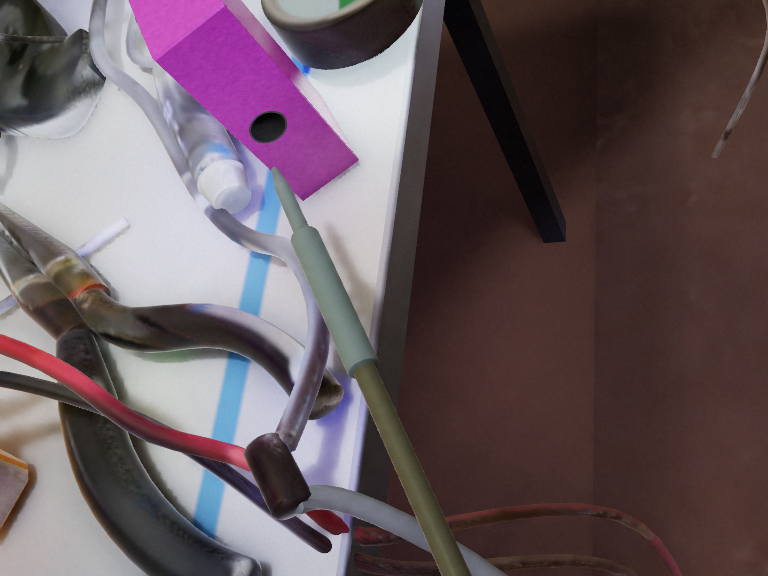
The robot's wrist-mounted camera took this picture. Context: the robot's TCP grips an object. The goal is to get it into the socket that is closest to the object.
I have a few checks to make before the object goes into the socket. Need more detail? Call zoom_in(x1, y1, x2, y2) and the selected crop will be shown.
zoom_in(200, 70, 370, 240)
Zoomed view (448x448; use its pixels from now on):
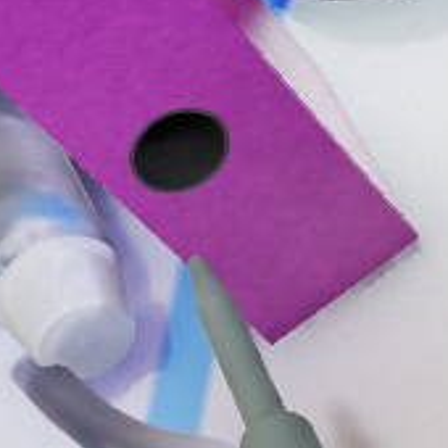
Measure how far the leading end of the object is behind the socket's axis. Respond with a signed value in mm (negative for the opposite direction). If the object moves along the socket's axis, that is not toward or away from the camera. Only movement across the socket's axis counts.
2.8
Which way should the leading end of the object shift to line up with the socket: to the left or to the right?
Right
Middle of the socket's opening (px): (180, 151)
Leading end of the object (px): (194, 259)
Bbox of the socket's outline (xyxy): [134, 112, 224, 188]
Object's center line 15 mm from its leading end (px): (238, 356)
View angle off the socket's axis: 42 deg
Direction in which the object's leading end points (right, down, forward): [-0.36, -0.72, 0.59]
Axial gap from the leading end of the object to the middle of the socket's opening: 12.1 mm
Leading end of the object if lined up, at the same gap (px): (217, 224)
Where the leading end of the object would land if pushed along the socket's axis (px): (158, 185)
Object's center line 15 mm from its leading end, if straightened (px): (243, 357)
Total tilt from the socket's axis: 2 deg
